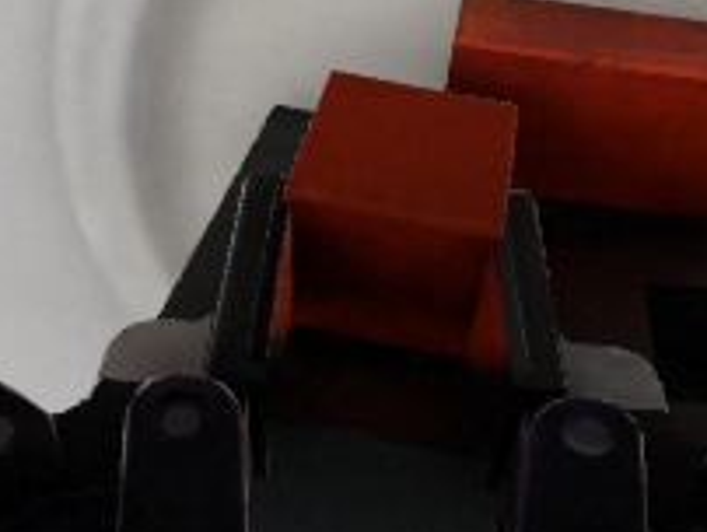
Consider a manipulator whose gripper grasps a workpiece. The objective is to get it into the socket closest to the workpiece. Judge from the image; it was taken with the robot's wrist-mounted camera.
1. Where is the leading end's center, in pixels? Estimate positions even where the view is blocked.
(389,273)

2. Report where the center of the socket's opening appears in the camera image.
(374,302)

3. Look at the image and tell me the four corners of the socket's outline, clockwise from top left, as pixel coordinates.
(303,234), (474,262), (459,379), (260,343)

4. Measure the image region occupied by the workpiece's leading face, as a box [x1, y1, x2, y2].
[277, 195, 489, 360]

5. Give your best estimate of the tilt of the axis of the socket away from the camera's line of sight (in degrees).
48.6 degrees

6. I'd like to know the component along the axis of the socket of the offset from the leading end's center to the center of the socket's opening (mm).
5 mm

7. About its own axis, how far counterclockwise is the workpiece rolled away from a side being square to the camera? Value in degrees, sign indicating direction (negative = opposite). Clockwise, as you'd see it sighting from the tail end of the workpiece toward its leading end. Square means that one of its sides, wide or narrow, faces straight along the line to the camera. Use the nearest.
-3.9

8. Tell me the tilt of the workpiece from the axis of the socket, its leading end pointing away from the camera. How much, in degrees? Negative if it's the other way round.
11.2

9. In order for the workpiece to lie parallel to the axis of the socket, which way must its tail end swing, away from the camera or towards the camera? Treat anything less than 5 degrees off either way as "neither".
away

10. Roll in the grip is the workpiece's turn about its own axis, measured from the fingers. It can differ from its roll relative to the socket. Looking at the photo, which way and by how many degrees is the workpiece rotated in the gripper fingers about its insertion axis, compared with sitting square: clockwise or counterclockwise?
clockwise, 9.5°

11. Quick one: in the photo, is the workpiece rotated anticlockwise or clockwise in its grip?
It's rotated clockwise in its grip.

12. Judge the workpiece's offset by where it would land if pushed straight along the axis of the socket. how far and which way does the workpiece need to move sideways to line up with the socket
2 mm left

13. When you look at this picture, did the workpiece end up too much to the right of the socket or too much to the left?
right

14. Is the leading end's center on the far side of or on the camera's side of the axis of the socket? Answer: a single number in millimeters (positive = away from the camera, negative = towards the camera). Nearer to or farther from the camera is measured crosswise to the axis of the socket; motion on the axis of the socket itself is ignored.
2

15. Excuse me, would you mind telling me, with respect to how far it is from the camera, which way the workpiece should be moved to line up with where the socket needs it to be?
Nearer the camera
